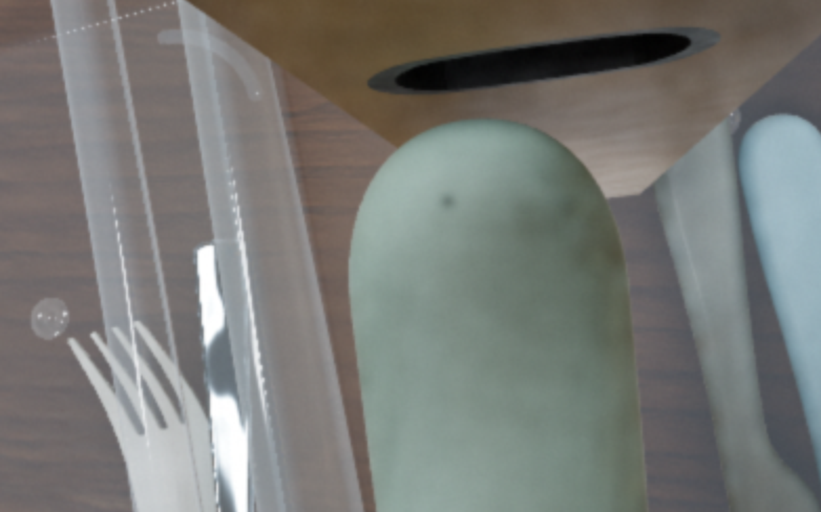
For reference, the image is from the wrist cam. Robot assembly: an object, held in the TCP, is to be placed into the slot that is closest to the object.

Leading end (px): (467, 120)
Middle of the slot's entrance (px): (540, 64)
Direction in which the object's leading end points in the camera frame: [-0.11, -0.98, 0.16]
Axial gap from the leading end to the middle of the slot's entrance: 3.0 mm
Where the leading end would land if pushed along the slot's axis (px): (463, 86)
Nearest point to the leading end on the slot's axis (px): (544, 100)

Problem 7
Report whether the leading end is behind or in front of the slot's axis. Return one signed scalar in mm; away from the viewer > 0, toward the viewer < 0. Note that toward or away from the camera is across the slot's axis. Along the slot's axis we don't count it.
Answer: 3.9

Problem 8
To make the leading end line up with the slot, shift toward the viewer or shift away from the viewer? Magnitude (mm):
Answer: Toward, 3.9 mm

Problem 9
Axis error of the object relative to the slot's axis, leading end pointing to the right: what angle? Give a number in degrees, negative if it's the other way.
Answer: 0
